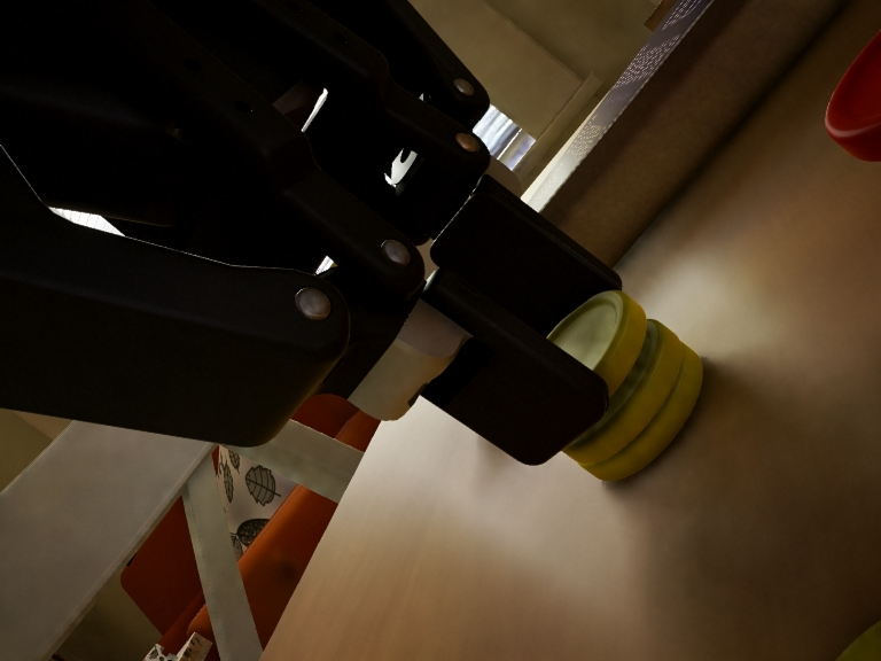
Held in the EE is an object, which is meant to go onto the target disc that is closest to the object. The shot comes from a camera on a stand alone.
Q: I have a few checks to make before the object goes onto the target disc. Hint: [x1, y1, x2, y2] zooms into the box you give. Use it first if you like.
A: [460, 240, 730, 510]
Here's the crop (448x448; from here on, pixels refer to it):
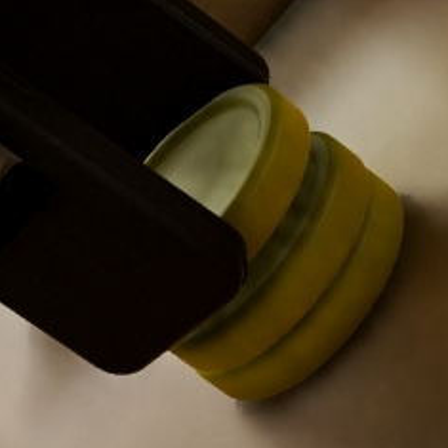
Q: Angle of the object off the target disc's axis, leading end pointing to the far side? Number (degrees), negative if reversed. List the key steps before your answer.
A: If it were straight, the object would be seen about 71° from end-on
It's seen about 66° from end-on
Its rear end leans 71 - 66 = 5° to the near side, so its leading end points to the far side
=> 5
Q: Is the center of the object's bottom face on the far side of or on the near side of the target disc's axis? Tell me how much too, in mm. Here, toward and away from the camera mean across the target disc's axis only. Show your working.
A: Leading end at [213, 215], target disc at [237, 235]
Gap along the axis ≈ 3.7 mm
Pushed straight on, it lands at [237, 233]
Its miss has a component of 1.0 px to the far side
Scale that way ≈ 3.03 px/mm
Offset = 1.0 / 3.03 = 0.3 mm
=> 0.3 mm to the far side
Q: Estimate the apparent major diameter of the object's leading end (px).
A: 270
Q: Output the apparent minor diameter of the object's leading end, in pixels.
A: 110
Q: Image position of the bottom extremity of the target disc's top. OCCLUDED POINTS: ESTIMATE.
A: [155, 341]
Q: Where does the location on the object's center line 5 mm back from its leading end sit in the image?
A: [182, 190]
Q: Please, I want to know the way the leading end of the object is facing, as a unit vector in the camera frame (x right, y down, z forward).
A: [0.78, 0.59, 0.21]
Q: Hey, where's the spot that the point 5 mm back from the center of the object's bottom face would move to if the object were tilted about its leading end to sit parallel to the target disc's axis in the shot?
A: [180, 190]
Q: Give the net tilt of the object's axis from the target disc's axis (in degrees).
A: 5
